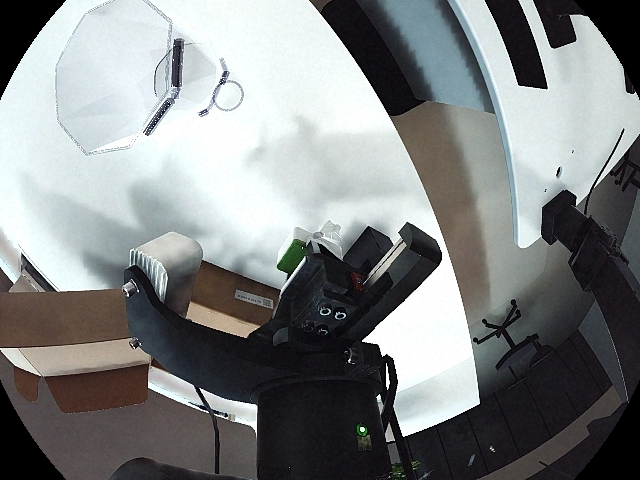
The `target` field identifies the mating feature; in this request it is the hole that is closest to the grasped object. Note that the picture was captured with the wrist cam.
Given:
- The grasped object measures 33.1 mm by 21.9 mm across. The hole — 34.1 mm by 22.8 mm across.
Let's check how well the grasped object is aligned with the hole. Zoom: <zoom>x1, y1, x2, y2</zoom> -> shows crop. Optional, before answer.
<zoom>260, 180, 410, 330</zoom>
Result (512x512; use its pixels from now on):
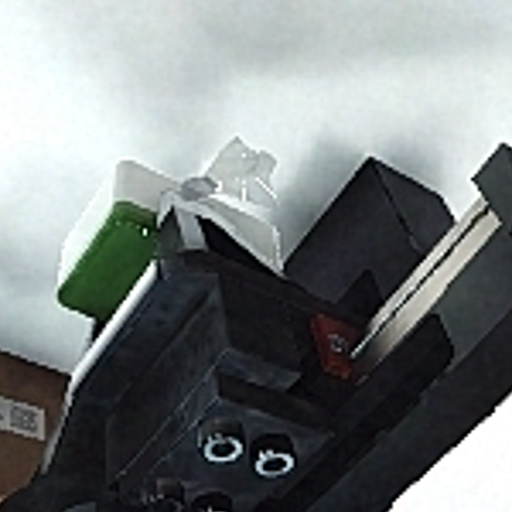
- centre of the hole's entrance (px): (340, 336)
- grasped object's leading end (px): (246, 296)
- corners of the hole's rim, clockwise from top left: (368, 265), (392, 322), (311, 407), (296, 348)
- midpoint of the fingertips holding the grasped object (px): (161, 264)
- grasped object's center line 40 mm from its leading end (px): (101, 235)
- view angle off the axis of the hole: 56.0°
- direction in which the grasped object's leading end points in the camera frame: [0.85, 0.39, 0.35]
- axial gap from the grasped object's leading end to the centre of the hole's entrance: 32 mm
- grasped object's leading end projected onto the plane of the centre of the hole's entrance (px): (345, 336)
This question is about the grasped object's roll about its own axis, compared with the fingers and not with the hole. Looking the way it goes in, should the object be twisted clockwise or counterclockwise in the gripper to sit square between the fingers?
It should be twisted counterclockwise in the gripper.
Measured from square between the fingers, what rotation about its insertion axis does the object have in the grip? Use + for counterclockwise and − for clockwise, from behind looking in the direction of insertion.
-6.3°
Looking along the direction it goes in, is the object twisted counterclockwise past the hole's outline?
No.
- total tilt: 1.3°
